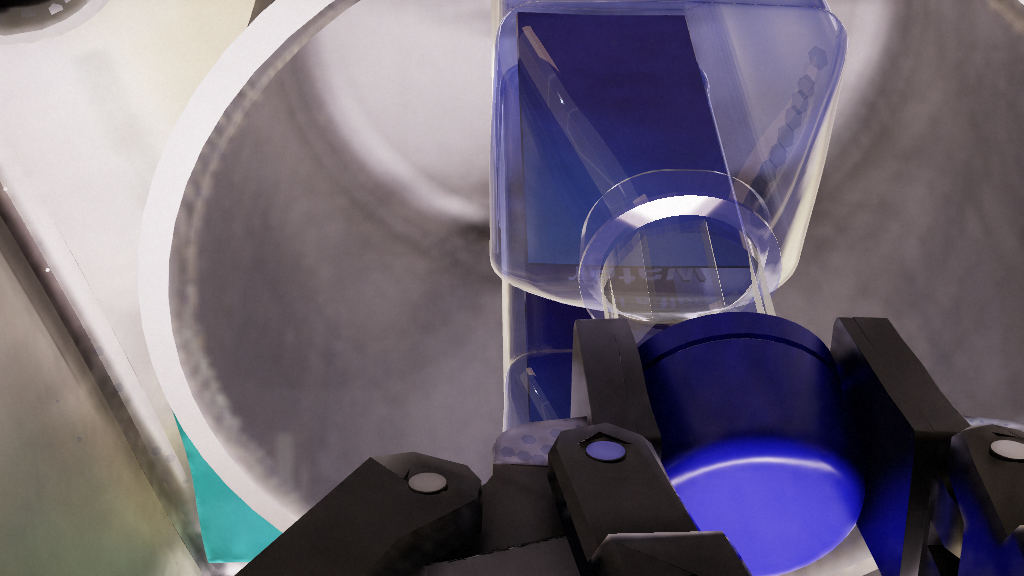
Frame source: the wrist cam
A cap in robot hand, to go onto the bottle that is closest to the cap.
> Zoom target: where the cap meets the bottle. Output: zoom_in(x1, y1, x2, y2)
zoom_in(510, 226, 860, 576)
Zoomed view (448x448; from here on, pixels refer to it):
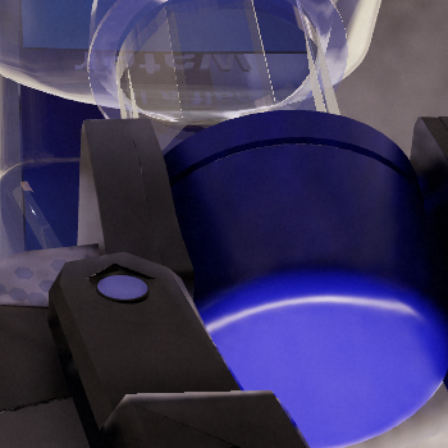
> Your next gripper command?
Swing the cap's tail end 2° towards the camera, pivoting on its leading end. Move the cap 3.1 mm left. Then push it straight on.
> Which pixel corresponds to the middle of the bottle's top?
(240, 185)
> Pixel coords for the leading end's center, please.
(274, 212)
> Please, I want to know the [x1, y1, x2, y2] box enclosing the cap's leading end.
[132, 109, 419, 303]
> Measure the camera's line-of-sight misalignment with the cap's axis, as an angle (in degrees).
49
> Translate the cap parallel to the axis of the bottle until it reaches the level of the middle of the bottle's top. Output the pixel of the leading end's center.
(267, 179)
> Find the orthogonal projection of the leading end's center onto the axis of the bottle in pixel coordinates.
(246, 217)
